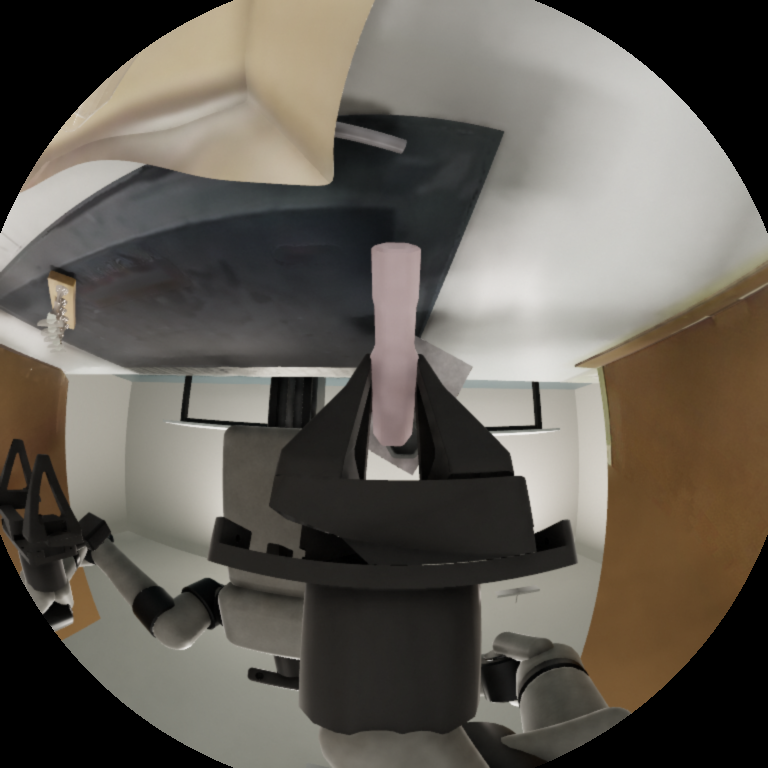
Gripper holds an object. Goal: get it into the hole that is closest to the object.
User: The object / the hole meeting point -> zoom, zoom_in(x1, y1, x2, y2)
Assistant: zoom_in(200, 300, 540, 640)
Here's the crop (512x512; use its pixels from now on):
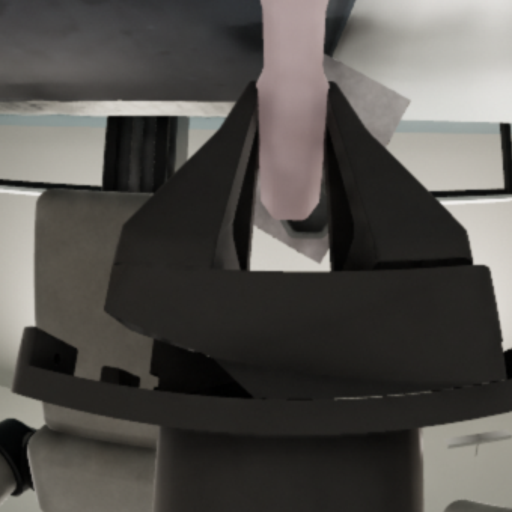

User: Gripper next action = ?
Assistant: Swing the object's back end 3° left and 40° down in the image, pivoting on its leading end. Shift the object 6.1 mm right and 1.7 mm down in the image. Then push it straight in.

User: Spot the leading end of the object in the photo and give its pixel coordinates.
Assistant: (290, 202)

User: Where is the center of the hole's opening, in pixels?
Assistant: (307, 209)

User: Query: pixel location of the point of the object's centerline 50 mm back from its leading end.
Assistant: (292, 94)

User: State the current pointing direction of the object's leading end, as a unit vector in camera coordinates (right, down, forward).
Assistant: [0.00, 0.79, 0.61]

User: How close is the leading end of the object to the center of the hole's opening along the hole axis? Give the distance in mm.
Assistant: Hard to tell when looking along the axis: roughly 33 to 55 mm. A look from the side would settle it.

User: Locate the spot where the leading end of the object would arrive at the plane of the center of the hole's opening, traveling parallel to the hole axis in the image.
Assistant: (294, 206)

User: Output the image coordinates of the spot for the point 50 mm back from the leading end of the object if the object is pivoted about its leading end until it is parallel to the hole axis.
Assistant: (280, 194)
